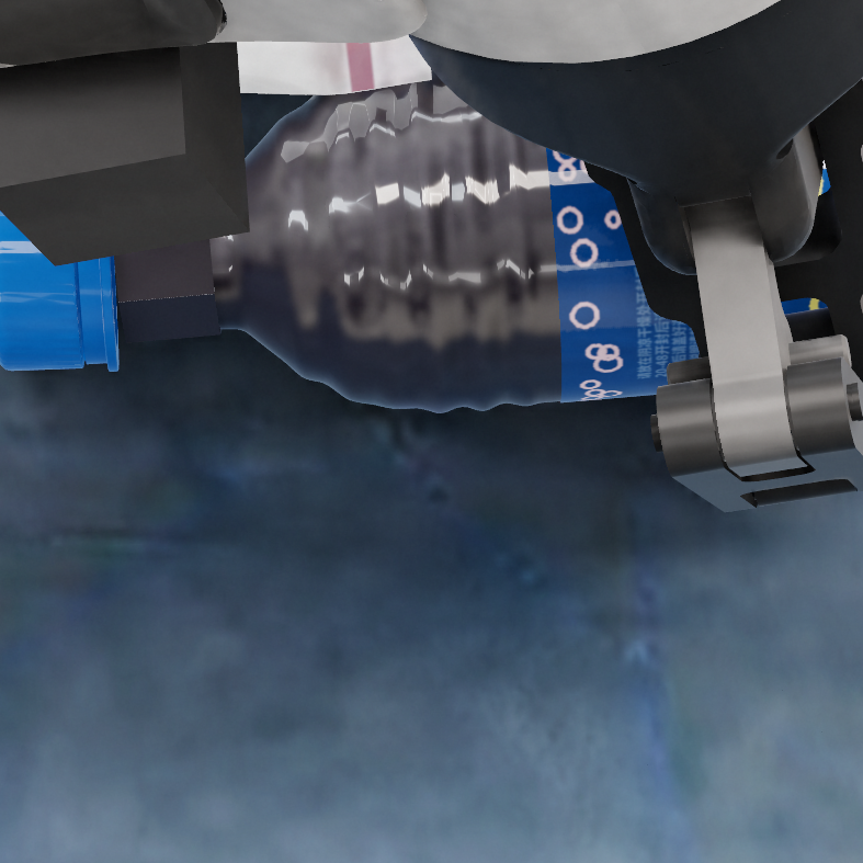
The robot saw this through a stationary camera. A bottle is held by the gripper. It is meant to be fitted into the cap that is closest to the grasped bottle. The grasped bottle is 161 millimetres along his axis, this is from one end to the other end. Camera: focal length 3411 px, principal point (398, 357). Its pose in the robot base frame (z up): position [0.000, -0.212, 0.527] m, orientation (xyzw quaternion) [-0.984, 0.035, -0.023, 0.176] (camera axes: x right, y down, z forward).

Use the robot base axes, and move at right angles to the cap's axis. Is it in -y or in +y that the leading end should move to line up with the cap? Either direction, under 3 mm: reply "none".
none

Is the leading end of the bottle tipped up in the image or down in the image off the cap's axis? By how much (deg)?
down, 2°

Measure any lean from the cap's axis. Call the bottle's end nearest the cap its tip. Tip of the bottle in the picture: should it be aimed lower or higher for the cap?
higher

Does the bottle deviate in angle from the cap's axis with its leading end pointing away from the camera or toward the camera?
away

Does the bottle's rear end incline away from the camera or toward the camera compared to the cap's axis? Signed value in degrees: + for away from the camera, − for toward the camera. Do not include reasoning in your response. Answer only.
-3

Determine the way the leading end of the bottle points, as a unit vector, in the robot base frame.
[-1.00, 0.00, -0.06]

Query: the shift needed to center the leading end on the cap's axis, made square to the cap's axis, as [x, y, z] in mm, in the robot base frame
[0.0, 0.1, -2.3]

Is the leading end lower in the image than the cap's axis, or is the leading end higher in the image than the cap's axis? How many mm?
higher, 0.8 mm

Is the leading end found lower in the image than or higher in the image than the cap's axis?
higher

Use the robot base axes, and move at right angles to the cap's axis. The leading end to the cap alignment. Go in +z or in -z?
-z
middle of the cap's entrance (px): (112, 267)
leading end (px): (120, 262)
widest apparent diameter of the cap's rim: 159 px
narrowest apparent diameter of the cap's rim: 4 px
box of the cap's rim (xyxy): [107, 188, 117, 347]
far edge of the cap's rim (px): (114, 267)
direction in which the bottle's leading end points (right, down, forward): [-1.00, 0.09, 0.00]
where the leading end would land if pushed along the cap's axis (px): (111, 262)
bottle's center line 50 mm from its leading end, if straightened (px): (438, 244)
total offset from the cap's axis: 2.3 mm
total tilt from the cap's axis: 4°
